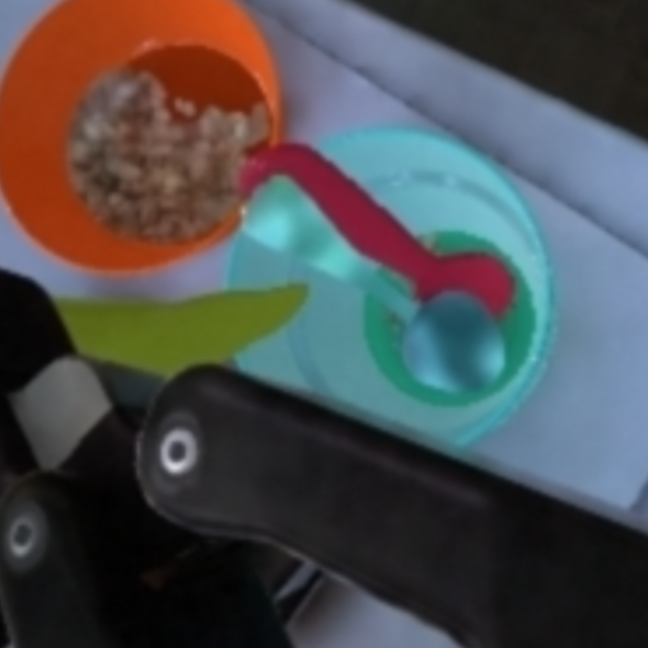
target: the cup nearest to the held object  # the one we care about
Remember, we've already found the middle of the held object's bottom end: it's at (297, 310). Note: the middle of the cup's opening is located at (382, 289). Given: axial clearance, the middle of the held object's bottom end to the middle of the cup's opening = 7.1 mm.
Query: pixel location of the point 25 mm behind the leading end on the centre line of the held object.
(260, 314)
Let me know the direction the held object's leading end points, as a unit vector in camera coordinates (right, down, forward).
[0.33, 0.15, 0.93]
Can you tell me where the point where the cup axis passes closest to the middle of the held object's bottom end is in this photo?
(377, 287)
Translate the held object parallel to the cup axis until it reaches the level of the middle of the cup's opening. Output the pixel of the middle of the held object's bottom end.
(304, 312)
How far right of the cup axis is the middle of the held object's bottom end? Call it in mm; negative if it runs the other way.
-20.7
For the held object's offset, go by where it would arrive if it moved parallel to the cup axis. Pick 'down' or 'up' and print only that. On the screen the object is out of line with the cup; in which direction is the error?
down
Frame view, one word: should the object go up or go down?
up
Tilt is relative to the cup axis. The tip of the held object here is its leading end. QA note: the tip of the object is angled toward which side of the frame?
Right
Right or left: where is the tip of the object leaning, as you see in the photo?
right
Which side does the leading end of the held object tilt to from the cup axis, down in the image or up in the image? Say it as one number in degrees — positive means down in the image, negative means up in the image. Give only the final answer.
-5
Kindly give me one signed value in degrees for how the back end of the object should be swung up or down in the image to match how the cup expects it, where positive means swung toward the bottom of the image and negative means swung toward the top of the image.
-5°
